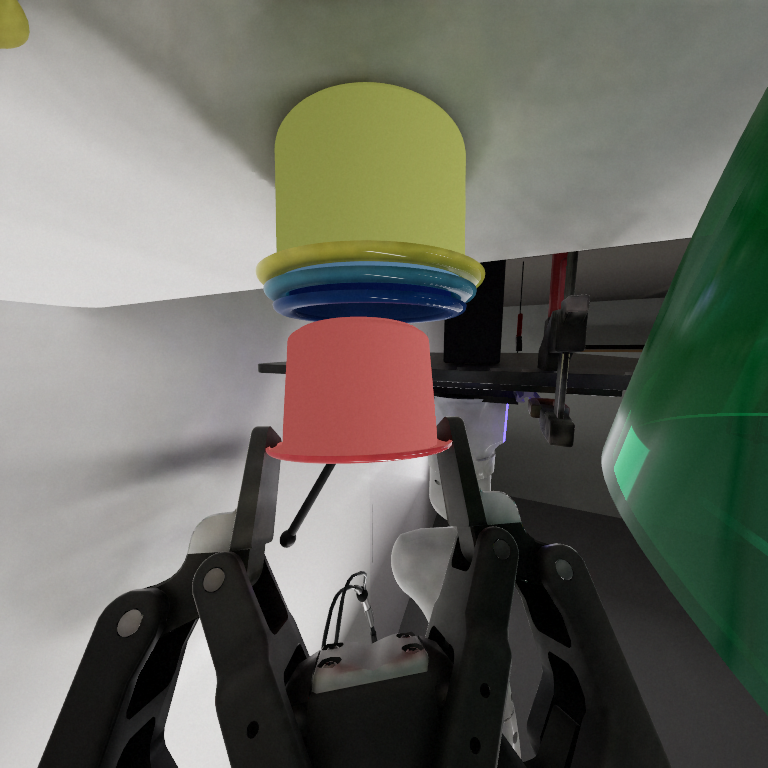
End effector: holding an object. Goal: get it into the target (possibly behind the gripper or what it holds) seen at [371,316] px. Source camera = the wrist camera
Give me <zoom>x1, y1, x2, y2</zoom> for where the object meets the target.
<zoom>220, 220, 510, 510</zoom>
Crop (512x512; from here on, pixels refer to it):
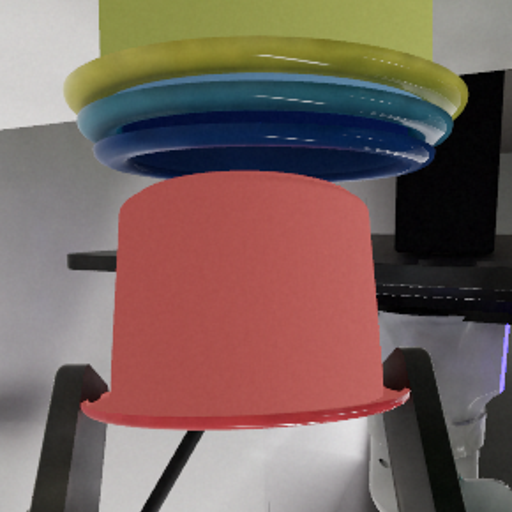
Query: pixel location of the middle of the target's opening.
(267, 170)
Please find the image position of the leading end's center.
(246, 210)
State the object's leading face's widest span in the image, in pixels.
238 px
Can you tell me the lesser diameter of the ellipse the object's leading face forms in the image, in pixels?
69 px
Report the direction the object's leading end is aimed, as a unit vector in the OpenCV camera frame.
[-0.03, -0.99, 0.11]
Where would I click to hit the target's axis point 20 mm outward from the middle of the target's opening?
(267, 257)
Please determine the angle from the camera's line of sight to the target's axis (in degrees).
83 degrees
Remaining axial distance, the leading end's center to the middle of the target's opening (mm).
9.1 mm
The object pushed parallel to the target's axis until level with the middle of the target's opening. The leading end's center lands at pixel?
(246, 170)
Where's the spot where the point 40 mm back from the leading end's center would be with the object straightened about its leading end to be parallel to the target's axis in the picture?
(249, 375)
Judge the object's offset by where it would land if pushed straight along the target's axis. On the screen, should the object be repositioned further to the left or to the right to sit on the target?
It should be repositioned further to the right.
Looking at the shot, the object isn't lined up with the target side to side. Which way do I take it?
Right
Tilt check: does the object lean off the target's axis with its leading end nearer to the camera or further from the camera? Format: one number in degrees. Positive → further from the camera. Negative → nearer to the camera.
+14
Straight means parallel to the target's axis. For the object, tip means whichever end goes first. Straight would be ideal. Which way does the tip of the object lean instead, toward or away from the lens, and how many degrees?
Away from the lens, 14°
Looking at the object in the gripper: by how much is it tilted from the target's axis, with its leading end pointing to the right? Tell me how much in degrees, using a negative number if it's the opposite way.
-1
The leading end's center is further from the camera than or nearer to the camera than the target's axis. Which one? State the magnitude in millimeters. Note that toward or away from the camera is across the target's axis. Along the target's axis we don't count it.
Hard to tell from this view: somewhere between 8.0 mm nearer and 6.0 mm further. I'd look again from closer, or from another side.
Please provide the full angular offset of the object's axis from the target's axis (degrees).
14 degrees
